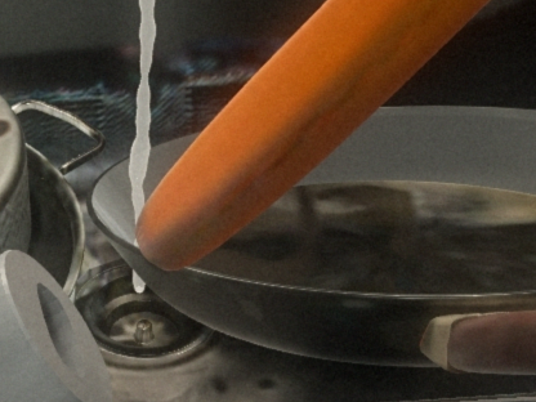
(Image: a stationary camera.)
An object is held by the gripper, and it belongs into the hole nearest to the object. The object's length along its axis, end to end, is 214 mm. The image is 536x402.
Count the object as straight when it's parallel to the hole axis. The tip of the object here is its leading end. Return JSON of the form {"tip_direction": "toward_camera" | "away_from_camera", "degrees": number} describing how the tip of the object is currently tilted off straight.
{"tip_direction": "away_from_camera", "degrees": 10}

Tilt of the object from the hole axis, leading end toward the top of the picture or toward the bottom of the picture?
down

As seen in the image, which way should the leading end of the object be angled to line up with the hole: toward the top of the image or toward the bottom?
top

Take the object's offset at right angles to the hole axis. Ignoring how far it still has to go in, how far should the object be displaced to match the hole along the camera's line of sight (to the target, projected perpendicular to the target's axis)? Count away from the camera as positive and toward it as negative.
-3.7 mm

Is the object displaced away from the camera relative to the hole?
Yes
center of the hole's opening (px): (60, 329)
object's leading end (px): (149, 252)
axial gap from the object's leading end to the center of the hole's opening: 17.5 mm
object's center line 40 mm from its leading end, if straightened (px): (396, 97)
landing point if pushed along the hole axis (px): (56, 310)
